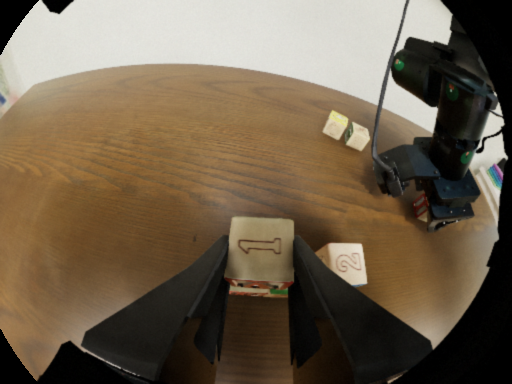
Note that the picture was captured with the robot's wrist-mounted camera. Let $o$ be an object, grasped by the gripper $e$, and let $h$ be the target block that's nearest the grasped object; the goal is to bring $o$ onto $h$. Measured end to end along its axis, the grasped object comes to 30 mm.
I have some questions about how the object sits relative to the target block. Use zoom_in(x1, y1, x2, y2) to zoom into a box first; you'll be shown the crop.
zoom_in(190, 200, 300, 310)
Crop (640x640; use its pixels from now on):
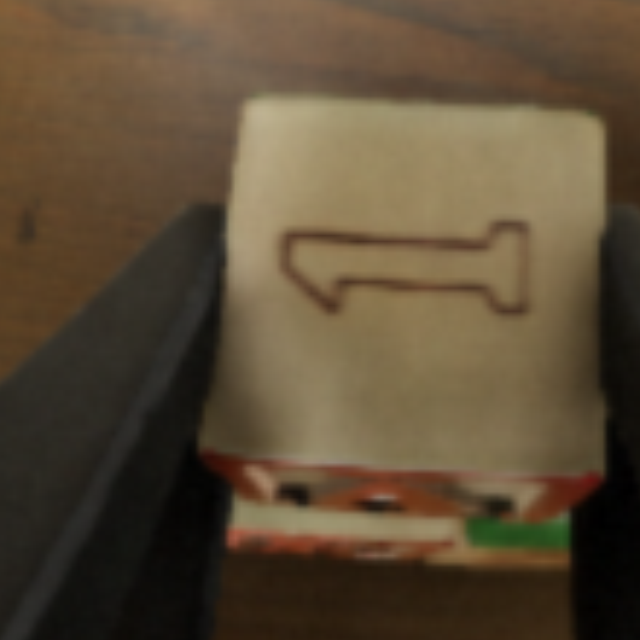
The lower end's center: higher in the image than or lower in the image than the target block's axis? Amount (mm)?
0.3 mm lower
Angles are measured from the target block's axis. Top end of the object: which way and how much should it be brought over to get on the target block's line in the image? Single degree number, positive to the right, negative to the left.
10°
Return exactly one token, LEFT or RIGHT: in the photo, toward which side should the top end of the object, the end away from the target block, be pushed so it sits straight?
RIGHT
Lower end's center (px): (407, 367)
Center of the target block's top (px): (344, 419)
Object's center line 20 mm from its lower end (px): (411, 313)
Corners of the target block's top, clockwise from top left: (236, 291), (462, 311), (457, 545), (215, 529)
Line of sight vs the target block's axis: 13°
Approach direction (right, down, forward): [-0.16, 0.55, 0.82]
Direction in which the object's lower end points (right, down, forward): [0.00, 0.55, 0.83]
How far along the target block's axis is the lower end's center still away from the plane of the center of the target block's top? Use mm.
Can't tell exactly when looking along the axis: about 26 to 42 mm. A side view would settle it.
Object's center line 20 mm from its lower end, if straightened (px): (451, 314)
